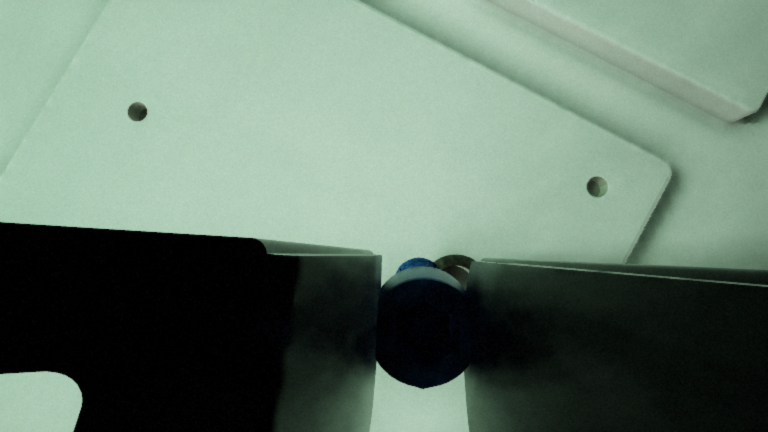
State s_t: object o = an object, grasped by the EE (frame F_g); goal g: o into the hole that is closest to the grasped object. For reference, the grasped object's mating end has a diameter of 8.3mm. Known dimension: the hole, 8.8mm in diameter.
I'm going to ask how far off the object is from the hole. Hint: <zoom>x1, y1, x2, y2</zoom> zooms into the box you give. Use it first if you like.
<zoom>290, 190, 510, 410</zoom>
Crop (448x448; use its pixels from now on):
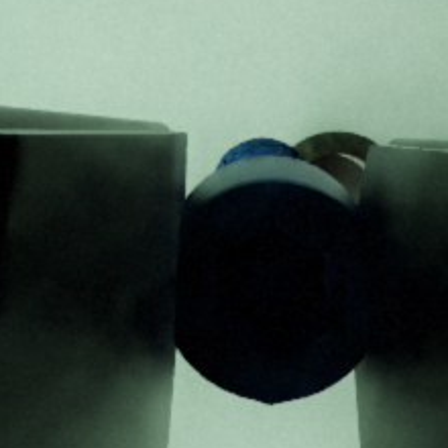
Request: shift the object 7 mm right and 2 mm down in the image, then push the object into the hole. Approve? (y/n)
No. Swing the object's rear end 10 degrees up in the image, pivoting on its leading end. Then make that move, and guide it straight in.
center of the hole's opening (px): (337, 203)
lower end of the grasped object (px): (262, 186)
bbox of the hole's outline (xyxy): [287, 153, 387, 253]
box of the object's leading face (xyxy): [211, 136, 313, 236]
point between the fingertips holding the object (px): (260, 196)
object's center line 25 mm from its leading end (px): (268, 274)
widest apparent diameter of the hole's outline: 101 px
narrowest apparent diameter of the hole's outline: 99 px
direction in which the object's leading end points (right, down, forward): [0.05, -0.08, 1.00]
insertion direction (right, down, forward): [0.05, 0.09, 0.99]
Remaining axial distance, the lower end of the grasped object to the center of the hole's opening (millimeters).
Can't tell exactly from nearly end-on: about 1 to 12 mm. A look from the side would settle it.
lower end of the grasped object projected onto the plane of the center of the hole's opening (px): (261, 183)
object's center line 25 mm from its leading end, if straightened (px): (267, 198)
